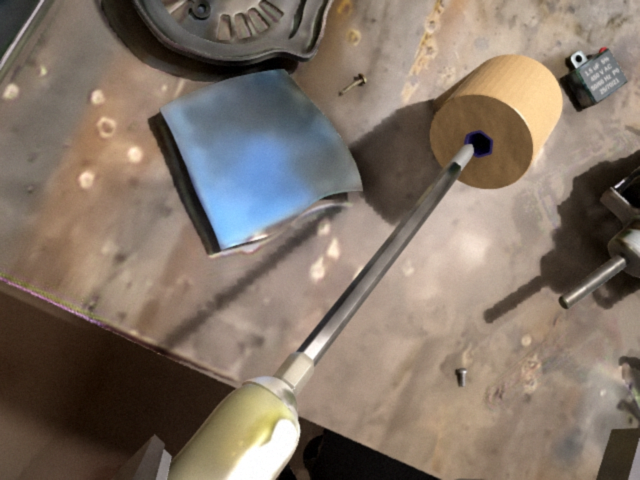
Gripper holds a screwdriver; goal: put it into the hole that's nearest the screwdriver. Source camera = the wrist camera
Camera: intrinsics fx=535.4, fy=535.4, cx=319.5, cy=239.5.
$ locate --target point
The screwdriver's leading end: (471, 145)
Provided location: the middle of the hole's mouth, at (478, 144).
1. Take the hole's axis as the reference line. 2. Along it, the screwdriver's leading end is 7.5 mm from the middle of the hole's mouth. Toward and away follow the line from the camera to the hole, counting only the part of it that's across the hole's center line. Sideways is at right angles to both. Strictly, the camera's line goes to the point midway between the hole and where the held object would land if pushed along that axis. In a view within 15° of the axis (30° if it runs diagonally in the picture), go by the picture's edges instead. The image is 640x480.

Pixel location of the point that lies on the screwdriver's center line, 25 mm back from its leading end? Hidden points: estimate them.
(449, 173)
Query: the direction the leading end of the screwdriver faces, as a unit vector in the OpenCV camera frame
[0.54, -0.58, 0.61]
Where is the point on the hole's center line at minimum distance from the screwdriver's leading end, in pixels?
(472, 152)
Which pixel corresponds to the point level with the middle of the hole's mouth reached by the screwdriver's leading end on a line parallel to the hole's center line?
(477, 137)
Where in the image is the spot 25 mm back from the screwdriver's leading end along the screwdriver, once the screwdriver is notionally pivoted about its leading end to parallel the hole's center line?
(448, 174)
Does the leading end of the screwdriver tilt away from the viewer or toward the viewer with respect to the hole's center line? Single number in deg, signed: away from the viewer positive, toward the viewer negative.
1
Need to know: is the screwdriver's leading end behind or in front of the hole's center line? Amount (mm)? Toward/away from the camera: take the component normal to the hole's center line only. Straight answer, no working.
in front, 2.6 mm
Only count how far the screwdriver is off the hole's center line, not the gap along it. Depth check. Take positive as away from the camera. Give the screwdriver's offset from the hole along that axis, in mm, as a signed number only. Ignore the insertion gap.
-2.6
